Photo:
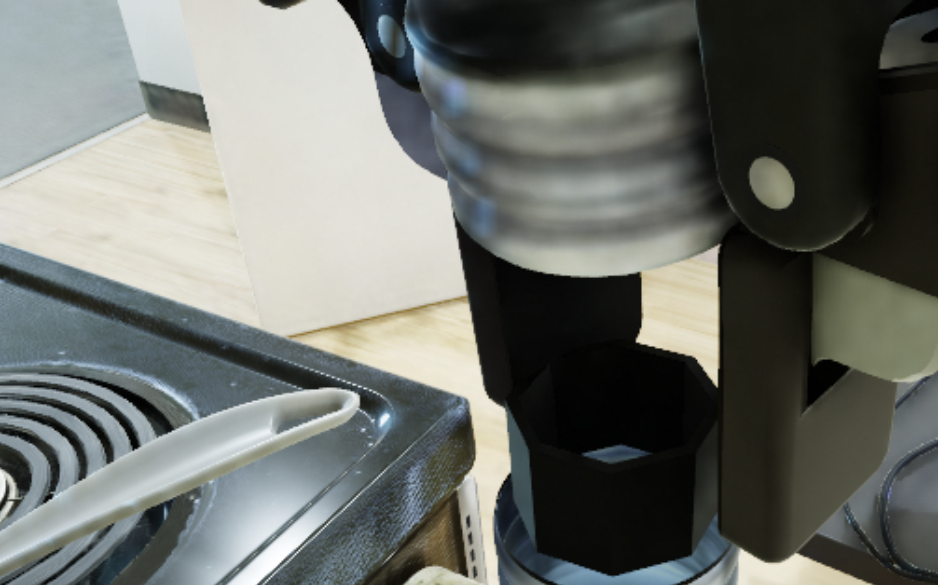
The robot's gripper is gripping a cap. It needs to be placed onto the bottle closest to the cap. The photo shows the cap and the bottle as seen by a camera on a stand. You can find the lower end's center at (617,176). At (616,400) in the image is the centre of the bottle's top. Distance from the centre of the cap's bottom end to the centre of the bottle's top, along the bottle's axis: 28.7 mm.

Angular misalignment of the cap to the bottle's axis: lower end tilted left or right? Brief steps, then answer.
Lower end at (617,176)
10 mm back along its center line: (602,72)
If it were straight, that would be at (616,65)
The difference has a component of 13.3 px left
At about 12.09 px/mm, that's 13.3 / 12.09 = 1.1 mm
Its back end leans asin(1.1 / 10) = 6° that way, so its lower end points right
Final answer: Right

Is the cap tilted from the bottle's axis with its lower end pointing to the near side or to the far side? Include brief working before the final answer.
Lower end at (617,176)
10 mm back along its center line: (602,72)
If it were straight, that would be at (616,65)
The difference has a component of 5.4 px to the near side
At about 4.41 px/mm, that's 5.4 / 4.41 = 1.2 mm
Its back end leans asin(1.2 / 10) = 7° that way, so its lower end points to the far side
Final answer: Far side

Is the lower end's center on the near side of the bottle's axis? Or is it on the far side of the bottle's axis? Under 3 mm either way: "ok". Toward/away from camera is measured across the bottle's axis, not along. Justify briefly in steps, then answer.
Lower end at (617,176), bottle at (616,400)
Gap along the axis ≈ 28.7 mm
Pushed straight on, it lands at (620,430)
Its miss has a component of 30.2 px to the near side
Scale that way ≈ 5.68 px/mm
Offset = 30.2 / 5.68 = 5.3 mm
Final answer: Near side

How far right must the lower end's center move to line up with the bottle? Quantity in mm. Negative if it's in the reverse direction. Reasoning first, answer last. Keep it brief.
Lower end at (617,176), bottle at (616,400)
Gap along the axis ≈ 28.7 mm
Pushed straight on, it lands at (620,430)
Its miss has a component of 3.1 px right
Scale that way ≈ 9.34 px/mm
Offset = 3.1 / 9.34 = 0.3 mm
Final answer: -0.3
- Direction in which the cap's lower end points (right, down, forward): [0.13, 0.69, 0.72]
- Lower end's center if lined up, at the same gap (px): (613,151)
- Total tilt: 9°
